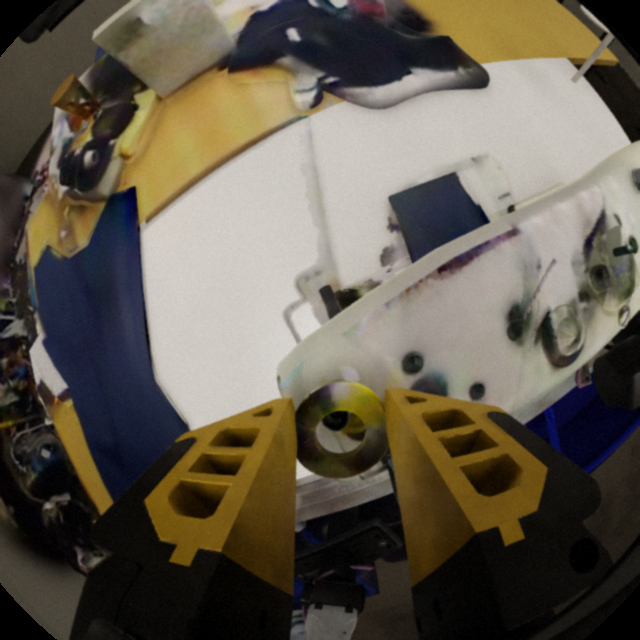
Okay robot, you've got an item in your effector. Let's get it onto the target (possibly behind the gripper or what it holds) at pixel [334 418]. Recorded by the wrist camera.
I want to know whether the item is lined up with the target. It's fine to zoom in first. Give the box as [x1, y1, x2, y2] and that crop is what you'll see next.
[260, 320, 430, 490]
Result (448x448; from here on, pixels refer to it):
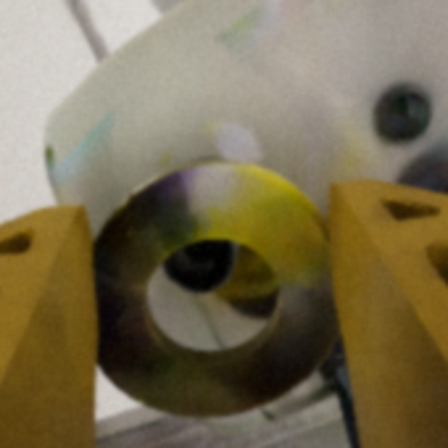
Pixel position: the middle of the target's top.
[196, 259]
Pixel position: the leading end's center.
[209, 290]
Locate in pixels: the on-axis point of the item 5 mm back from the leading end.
[210, 303]
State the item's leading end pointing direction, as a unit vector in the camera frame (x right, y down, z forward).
[0.05, 0.03, 1.00]
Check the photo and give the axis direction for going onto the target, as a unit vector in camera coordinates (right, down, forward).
[0.14, -0.02, 0.99]
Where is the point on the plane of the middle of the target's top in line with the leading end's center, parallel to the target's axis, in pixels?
[212, 275]
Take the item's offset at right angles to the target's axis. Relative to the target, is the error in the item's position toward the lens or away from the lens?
Away from the lens
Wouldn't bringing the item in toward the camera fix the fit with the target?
Yes
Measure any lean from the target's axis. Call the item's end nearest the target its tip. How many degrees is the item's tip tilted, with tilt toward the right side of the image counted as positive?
-4°
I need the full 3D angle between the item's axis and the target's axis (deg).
6
